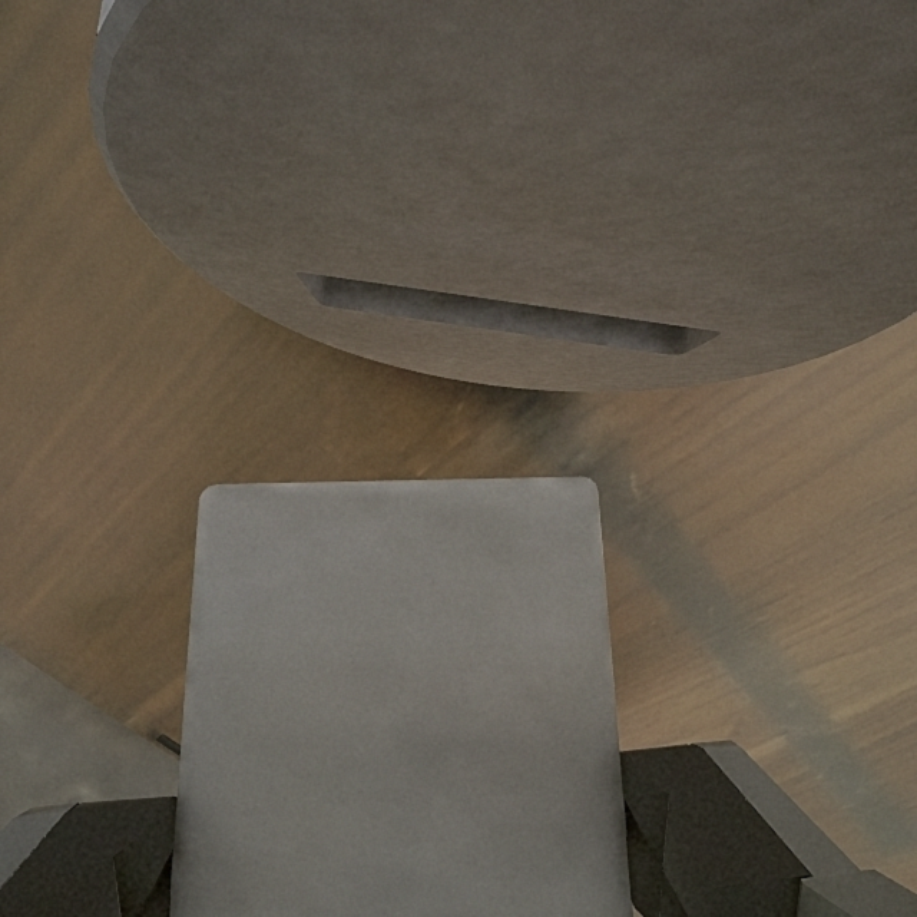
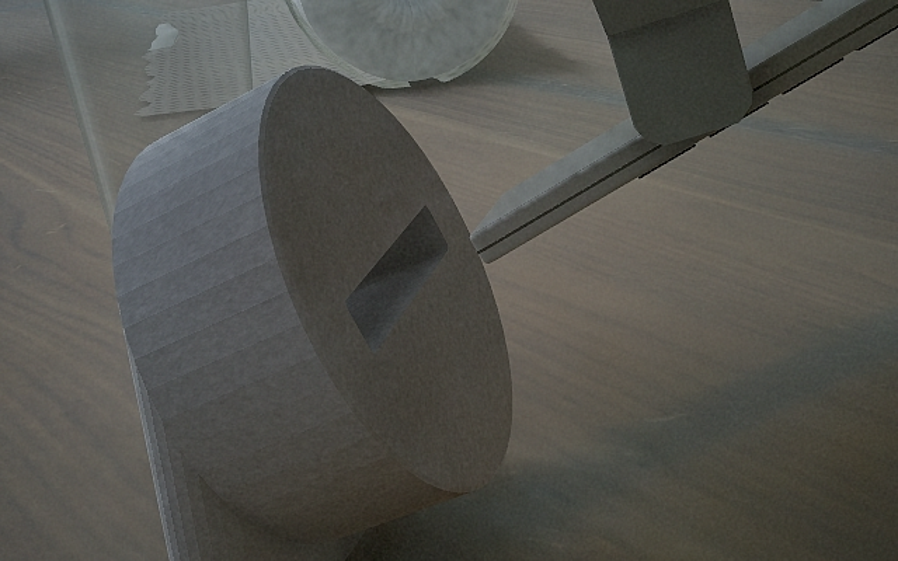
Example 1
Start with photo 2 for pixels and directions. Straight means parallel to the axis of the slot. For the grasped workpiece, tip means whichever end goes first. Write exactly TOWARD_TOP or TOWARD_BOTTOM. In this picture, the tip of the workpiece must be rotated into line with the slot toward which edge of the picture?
TOWARD_TOP
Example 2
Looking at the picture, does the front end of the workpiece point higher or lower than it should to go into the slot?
lower
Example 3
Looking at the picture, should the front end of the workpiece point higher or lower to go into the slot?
higher
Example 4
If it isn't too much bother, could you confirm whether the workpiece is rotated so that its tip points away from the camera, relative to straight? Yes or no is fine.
No
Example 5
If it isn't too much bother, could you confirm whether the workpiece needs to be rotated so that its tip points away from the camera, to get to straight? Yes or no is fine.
Yes
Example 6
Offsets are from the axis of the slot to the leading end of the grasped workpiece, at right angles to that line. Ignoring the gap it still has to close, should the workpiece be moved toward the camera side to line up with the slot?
No
